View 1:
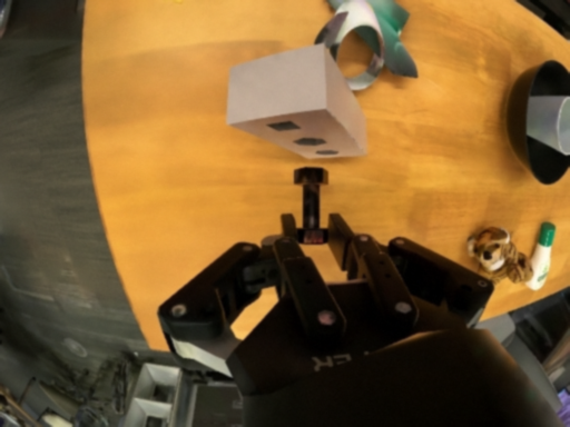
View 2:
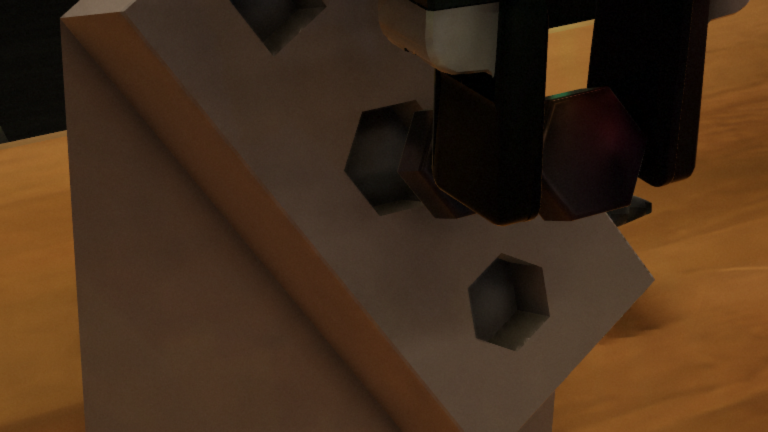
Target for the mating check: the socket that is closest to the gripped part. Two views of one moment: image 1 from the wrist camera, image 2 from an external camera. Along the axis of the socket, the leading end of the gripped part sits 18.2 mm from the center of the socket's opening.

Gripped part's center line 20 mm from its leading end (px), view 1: (311, 199)
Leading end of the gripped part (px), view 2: (447, 158)
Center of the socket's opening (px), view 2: (397, 157)

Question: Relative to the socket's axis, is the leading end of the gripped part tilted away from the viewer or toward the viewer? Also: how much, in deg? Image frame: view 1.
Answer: 3° away

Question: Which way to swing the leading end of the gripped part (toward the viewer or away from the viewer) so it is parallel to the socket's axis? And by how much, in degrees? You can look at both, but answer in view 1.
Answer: 3° toward
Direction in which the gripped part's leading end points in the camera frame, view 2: [-0.45, -0.01, 0.89]
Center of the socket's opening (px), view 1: (310, 142)
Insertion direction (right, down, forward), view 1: [0.01, -1.00, -0.03]
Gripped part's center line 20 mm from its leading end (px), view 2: (503, 156)
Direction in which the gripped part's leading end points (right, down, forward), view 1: [0.01, -1.00, 0.02]
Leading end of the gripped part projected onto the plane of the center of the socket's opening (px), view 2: (400, 155)
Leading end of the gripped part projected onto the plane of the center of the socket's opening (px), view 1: (311, 141)

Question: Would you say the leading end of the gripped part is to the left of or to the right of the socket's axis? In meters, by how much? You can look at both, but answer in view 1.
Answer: 0.0008 m right

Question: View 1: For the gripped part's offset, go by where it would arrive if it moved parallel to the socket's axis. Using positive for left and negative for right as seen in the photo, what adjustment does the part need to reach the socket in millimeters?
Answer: +0.8 mm
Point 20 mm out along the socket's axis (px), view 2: (449, 161)
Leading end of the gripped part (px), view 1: (311, 169)
